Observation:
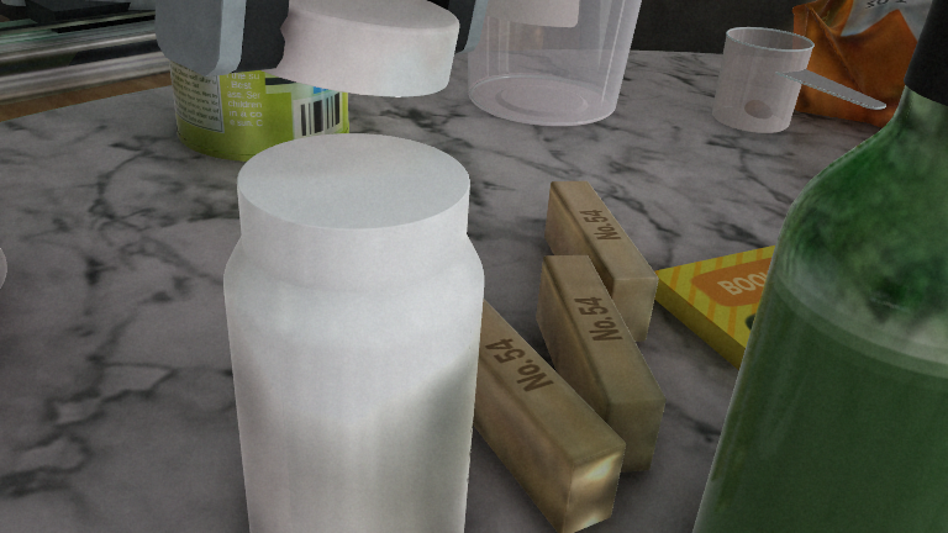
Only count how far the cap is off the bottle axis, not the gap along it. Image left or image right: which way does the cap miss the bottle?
Image left
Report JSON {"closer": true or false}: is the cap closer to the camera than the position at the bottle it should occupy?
{"closer": false}
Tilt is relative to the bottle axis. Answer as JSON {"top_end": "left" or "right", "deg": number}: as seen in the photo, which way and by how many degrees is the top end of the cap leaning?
{"top_end": "right", "deg": 9.1}
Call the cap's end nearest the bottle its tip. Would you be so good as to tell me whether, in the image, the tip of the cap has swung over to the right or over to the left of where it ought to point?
It has swung 9.1° over to the left.
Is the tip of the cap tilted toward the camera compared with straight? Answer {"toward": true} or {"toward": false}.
{"toward": true}
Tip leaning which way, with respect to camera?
Toward the camera.
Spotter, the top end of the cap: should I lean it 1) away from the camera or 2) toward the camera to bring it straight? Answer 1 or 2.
2
